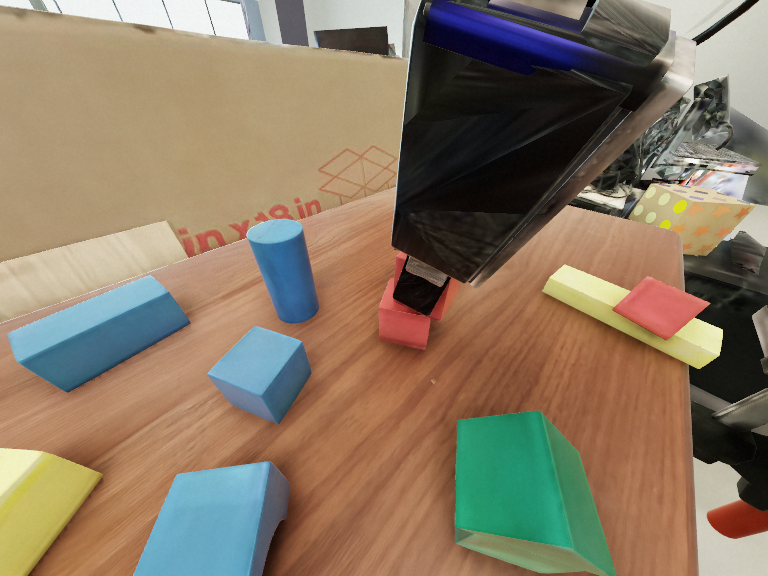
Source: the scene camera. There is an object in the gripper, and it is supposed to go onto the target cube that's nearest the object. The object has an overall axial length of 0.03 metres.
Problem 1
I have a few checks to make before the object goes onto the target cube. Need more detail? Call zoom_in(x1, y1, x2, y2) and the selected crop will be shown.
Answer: zoom_in(360, 230, 510, 380)
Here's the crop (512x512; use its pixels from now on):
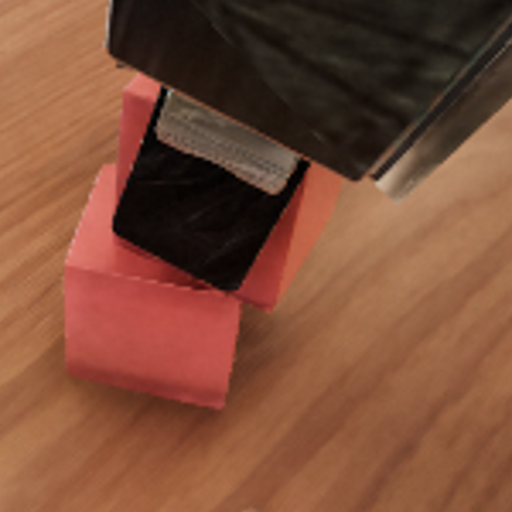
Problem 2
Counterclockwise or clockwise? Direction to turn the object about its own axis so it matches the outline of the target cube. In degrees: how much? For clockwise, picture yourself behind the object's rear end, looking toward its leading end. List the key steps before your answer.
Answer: Across its leading end, its midline runs from (151, 197) to (304, 262)
Matched to the target cube, that would run from (142, 211) to (309, 245)
So it's rolled about 18° clockwise
So: Counterclockwise, 18°
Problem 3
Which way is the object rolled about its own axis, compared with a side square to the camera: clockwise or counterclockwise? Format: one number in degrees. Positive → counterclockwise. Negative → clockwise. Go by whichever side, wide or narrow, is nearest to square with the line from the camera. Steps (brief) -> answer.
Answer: Across its leading end, its midline runs from (151, 197) to (304, 262)
Square to the camera, that would run from (142, 211) to (309, 246)
So it's rolled about 17° clockwise
So: -17
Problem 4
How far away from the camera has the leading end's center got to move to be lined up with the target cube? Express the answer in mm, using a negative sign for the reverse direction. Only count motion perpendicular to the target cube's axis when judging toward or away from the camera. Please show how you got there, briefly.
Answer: Leading end at (224, 228), target cube at (167, 223)
Gap along the axis ≈ 0.7 mm
Pushed straight on, it lands at (224, 231)
Its miss has a component of 0.2 px toward the camera
Scale that way ≈ 3.83 px/mm
Offset = 0.2 / 3.83 = 0.1 mm
So: 0.1
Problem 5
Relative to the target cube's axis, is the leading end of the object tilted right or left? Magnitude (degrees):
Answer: Left, 2°
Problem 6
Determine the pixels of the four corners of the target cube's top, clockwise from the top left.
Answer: (102, 160), (261, 187), (245, 299), (61, 263)
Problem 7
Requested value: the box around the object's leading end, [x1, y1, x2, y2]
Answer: [109, 157, 333, 317]
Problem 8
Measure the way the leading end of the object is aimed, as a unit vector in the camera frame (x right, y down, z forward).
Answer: [-0.05, 0.77, 0.64]
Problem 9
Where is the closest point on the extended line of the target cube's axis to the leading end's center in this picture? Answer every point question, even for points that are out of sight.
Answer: (167, 220)
